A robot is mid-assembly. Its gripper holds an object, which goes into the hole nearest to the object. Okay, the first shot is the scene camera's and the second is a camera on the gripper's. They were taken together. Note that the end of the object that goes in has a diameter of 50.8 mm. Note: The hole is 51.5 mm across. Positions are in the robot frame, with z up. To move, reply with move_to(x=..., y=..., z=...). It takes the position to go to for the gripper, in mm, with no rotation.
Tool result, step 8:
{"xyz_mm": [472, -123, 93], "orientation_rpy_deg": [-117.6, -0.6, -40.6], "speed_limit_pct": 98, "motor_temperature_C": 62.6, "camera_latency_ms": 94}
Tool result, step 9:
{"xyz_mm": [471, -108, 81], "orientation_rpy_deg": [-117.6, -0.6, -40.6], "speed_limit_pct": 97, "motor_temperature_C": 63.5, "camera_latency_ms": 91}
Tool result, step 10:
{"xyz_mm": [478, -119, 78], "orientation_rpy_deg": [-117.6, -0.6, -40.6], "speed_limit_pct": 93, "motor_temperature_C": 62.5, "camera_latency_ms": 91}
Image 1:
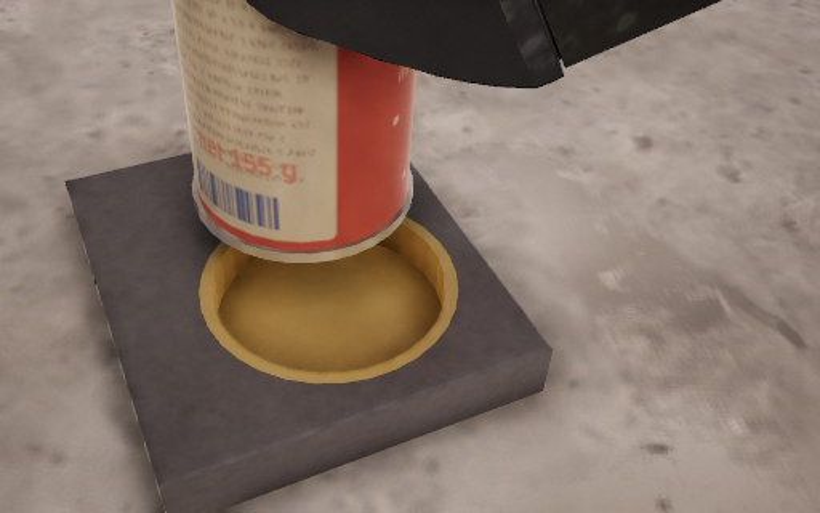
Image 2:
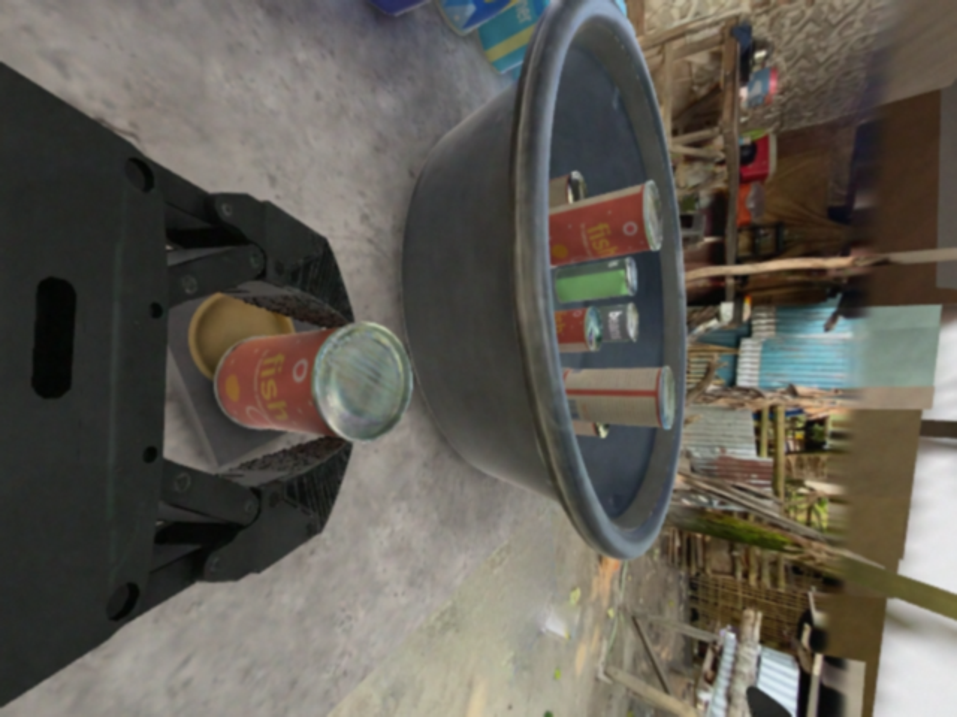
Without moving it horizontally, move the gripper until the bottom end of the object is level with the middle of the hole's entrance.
move_to(x=478, y=-119, z=70)
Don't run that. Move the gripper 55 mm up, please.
move_to(x=478, y=-119, z=133)
